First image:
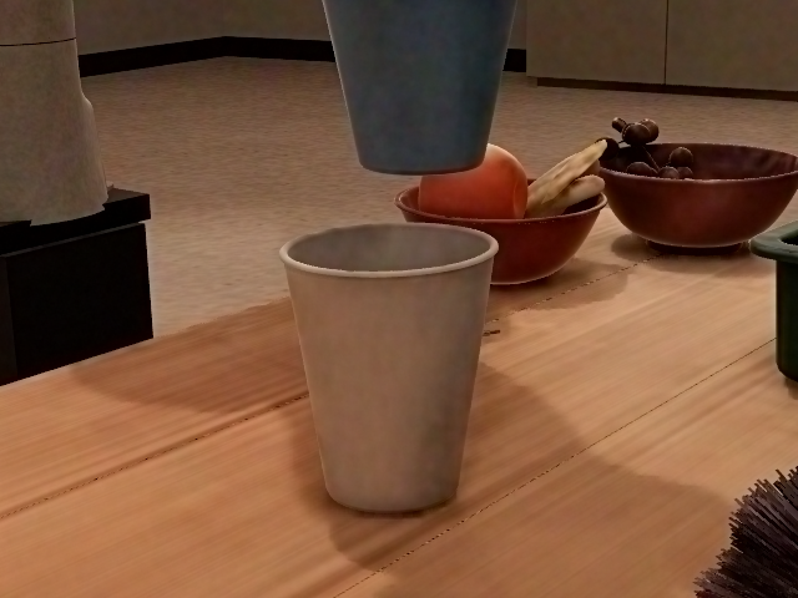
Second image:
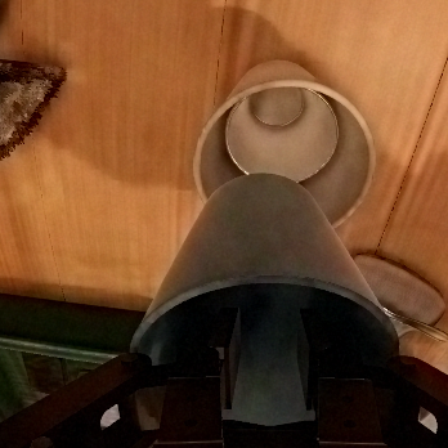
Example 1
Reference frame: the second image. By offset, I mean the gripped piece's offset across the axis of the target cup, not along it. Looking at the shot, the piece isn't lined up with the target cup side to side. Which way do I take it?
Right
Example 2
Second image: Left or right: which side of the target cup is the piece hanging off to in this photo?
left
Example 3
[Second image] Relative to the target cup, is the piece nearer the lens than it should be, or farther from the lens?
Farther
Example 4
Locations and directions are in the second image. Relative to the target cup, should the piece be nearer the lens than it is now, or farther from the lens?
Nearer
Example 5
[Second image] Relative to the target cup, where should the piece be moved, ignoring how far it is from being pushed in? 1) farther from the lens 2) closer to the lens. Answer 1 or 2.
2
